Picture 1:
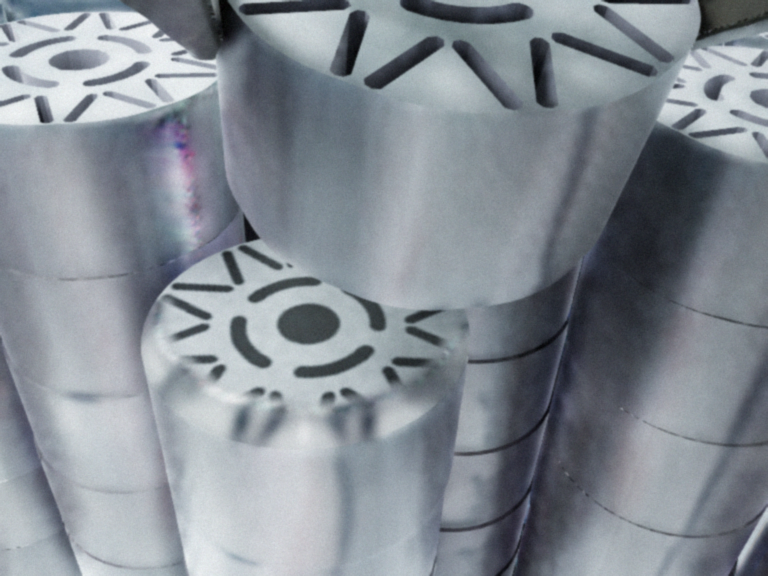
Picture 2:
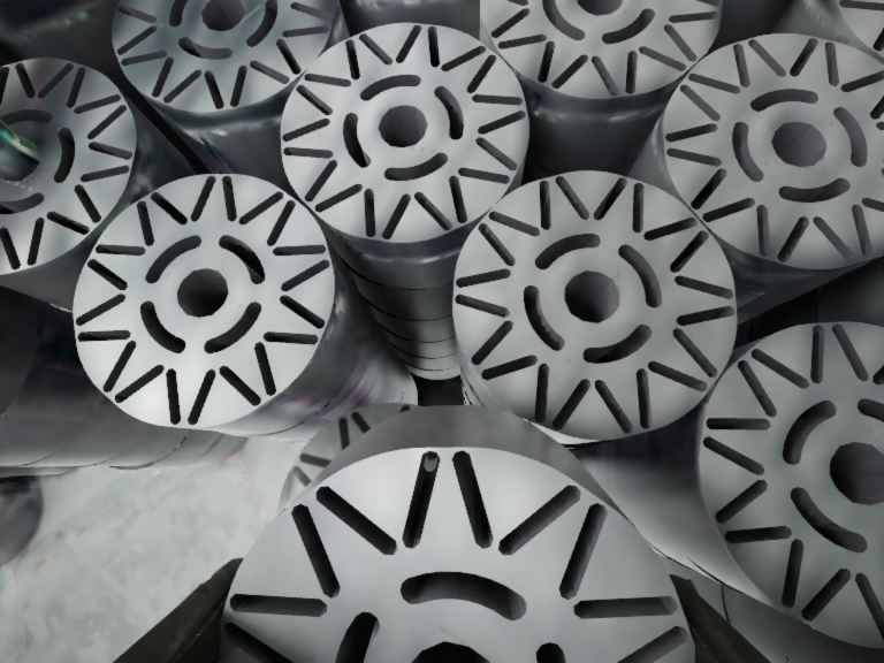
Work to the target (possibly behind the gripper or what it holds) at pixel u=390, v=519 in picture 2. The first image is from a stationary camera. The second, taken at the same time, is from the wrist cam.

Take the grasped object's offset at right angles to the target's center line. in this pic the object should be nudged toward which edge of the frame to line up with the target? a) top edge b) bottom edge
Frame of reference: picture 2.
a
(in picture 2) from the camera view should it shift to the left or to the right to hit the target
to the left
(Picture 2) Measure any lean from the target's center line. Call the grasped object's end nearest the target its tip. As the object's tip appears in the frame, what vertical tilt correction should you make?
Tip tilted down
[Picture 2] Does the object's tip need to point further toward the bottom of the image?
Yes
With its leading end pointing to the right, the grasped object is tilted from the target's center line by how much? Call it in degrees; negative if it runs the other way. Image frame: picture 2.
-1
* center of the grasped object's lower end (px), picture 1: [420, 156]
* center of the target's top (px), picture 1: [308, 323]
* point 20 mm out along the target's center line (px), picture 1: [306, 252]
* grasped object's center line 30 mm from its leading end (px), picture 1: [445, 18]
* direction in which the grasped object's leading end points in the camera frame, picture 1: [-0.10, 0.61, 0.78]
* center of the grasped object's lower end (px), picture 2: [455, 564]
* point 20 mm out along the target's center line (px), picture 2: [379, 527]
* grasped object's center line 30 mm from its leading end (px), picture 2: [452, 645]
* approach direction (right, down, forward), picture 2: [0.06, 0.24, 0.97]
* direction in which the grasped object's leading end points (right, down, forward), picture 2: [0.05, -0.01, 1.00]
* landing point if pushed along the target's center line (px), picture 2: [459, 535]
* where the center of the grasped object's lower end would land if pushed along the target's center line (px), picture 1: [407, 325]
